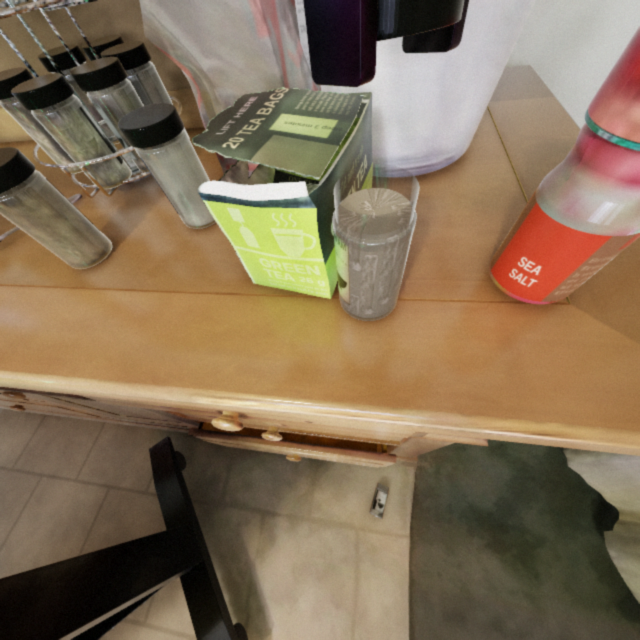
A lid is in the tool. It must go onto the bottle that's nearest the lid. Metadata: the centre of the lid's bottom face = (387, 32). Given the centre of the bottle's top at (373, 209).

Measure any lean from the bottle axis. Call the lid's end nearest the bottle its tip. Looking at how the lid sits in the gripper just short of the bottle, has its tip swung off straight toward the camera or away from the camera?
Its tip has swung 8° toward the camera.
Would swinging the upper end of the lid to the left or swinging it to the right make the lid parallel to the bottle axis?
right
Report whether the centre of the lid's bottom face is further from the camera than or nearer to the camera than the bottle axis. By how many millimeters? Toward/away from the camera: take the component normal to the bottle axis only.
further, 13.4 mm
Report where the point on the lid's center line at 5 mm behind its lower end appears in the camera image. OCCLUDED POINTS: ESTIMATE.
(388, 9)
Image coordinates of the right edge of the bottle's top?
(412, 209)
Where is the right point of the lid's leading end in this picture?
(459, 19)
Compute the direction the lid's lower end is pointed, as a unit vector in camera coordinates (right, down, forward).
[0.13, 0.63, 0.76]
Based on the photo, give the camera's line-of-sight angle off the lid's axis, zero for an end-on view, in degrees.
86°
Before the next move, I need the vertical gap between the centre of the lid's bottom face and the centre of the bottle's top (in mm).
59.5 mm
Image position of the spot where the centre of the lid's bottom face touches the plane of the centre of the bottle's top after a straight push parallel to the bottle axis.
(376, 193)
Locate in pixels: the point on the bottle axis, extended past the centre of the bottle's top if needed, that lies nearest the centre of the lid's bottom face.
(385, 45)
